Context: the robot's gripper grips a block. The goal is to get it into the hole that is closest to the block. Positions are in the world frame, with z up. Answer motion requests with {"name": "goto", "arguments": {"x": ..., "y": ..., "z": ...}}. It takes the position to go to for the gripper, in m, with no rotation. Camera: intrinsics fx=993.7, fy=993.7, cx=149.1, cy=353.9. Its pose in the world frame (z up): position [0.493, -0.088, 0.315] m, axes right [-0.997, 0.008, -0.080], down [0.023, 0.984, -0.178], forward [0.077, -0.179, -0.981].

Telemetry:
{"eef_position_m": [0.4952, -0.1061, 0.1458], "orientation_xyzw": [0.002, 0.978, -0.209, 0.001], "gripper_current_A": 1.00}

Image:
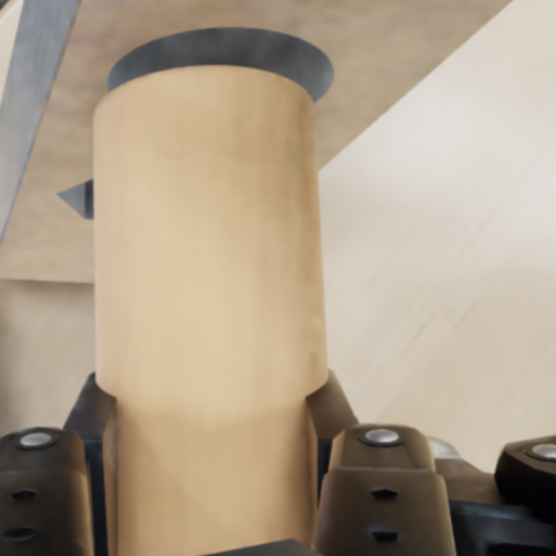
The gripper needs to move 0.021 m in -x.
{"name": "goto", "arguments": {"x": 0.4742, "y": -0.1061, "z": 0.1458}}

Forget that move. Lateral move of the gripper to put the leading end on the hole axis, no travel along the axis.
{"name": "goto", "arguments": {"x": 0.4923, "y": -0.1061, "z": 0.1459}}
